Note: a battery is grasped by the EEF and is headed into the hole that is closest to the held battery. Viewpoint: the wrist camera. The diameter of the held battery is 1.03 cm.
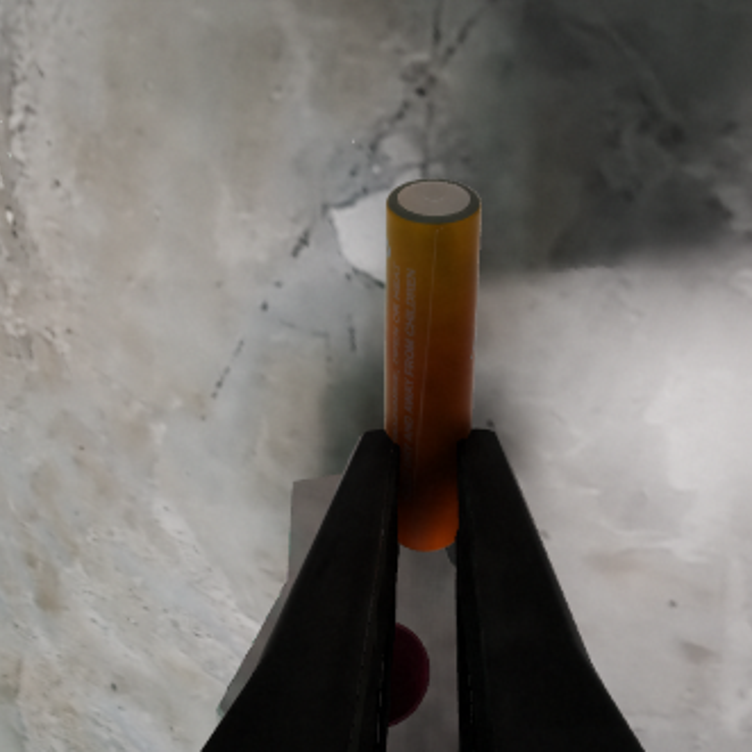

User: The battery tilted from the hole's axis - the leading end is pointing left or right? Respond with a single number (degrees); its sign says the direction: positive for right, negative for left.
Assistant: 0
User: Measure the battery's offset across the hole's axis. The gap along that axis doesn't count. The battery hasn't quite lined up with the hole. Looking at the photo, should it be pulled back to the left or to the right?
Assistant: It should be pulled back to the left.
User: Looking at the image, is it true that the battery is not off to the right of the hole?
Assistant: No
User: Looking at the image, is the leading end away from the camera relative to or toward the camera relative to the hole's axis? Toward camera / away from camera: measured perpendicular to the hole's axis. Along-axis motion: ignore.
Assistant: Away
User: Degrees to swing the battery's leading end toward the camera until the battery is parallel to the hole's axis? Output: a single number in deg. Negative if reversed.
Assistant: -1
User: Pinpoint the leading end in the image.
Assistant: (425, 524)
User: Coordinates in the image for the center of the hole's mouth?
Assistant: (379, 671)
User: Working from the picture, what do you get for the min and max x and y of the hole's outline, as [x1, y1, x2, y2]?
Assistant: [332, 624, 426, 724]
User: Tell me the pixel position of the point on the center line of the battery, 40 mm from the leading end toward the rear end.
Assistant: (433, 231)
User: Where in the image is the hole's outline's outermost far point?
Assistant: (381, 624)
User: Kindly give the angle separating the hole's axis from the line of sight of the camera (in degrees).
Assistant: 35 deg
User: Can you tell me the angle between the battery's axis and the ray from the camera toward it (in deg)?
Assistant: 42 deg
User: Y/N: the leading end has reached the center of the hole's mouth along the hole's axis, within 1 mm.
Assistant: No
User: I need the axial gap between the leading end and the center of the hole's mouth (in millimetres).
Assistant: 20 mm
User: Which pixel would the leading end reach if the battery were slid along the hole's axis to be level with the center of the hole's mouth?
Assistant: (421, 643)
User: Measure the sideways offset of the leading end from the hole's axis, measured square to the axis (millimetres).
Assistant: 6 mm
